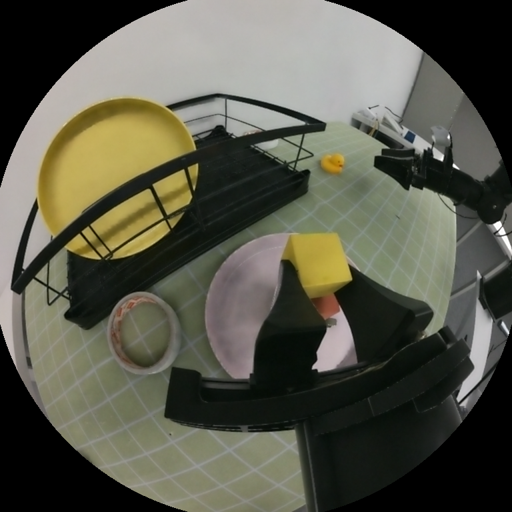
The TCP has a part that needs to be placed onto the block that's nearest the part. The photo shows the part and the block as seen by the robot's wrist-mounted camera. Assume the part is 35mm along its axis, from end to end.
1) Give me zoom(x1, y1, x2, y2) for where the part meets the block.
zoom(250, 230, 360, 340)
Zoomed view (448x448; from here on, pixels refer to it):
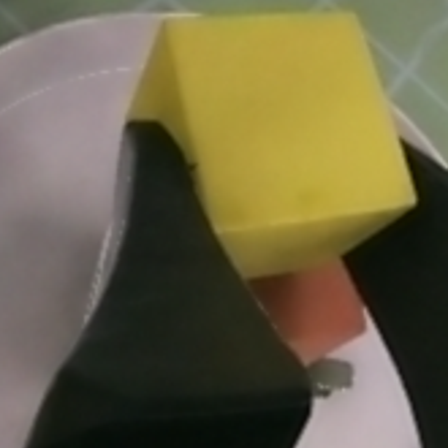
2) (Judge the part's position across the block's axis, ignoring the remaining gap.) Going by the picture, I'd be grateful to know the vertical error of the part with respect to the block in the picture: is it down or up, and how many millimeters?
Up, 10.4 mm
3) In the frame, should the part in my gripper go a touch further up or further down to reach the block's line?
down
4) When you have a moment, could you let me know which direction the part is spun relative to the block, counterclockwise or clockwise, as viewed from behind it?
Counterclockwise
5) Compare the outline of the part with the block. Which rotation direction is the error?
Counterclockwise
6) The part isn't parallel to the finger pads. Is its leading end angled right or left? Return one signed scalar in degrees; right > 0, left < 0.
0.0
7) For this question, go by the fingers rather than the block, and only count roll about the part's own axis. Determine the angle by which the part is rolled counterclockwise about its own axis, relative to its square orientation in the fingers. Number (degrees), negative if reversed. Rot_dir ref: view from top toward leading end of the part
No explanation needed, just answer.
+5.8
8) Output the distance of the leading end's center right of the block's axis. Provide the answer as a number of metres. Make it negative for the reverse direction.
-0.0099
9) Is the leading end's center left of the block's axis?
Yes
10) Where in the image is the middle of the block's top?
(274, 251)
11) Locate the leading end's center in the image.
(226, 191)
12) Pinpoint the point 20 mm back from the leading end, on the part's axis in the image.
(261, 148)
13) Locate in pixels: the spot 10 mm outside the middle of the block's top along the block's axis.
(293, 232)
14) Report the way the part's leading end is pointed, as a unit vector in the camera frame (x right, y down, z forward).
[-0.05, 0.45, 0.89]
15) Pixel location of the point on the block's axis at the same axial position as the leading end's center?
(282, 242)
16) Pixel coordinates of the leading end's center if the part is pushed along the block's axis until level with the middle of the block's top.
(219, 201)
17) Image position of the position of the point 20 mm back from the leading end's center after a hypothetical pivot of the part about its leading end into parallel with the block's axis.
(259, 141)
